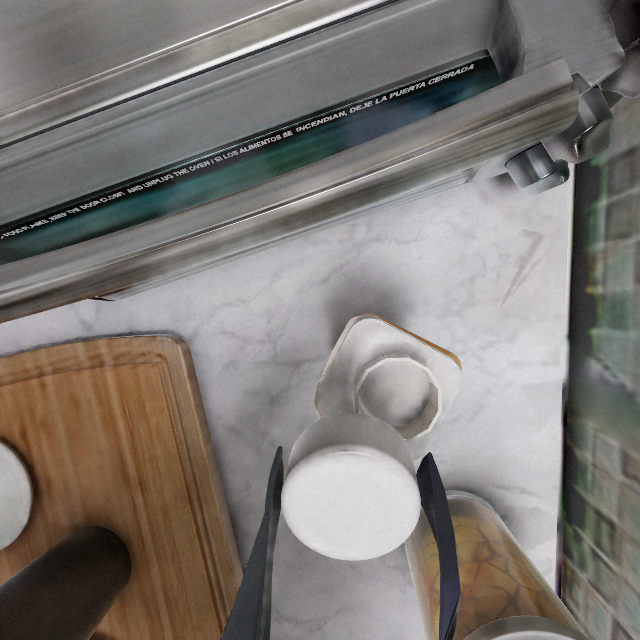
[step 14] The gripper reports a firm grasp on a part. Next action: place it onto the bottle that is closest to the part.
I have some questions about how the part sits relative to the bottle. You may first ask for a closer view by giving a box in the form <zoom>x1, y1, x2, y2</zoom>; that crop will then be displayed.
<zoom>220, 300, 520, 600</zoom>
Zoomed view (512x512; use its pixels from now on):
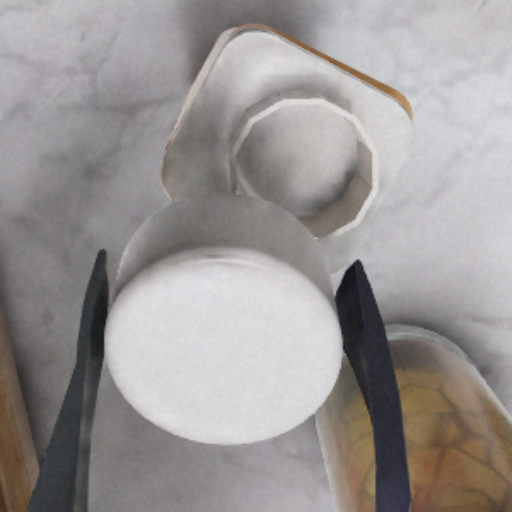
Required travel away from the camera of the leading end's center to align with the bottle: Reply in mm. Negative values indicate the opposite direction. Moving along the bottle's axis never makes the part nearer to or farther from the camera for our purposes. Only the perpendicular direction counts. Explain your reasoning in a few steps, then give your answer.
Leading end at [223, 281], bottle at [304, 172]
Gap along the axis ≈ 30.8 mm
Pushed straight on, it lands at [221, 229]
Its miss has a component of 37.8 px further from the camera
Scale that way ≈ 4.0 px/mm
Offset = 37.8 / 4.0 = 9.4 mm
Answer: -9.4
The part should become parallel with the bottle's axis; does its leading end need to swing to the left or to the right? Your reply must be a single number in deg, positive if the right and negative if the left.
-4
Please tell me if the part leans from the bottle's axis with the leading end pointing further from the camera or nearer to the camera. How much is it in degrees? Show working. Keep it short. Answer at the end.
Leading end at [223, 281]
20 mm back along its center line: [223, 358]
If it were straight, that would be at [224, 330]
The difference has a component of 29.1 px further from the camera
At about 5.74 px/mm, that's 29.1 / 5.74 = 5.1 mm
Its rear end leans asin(5.1 / 20) = 15° that way, so its leading end points nearer to the camera
Answer: Nearer, 15°
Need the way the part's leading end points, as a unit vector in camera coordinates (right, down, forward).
[0.08, -0.30, 0.95]
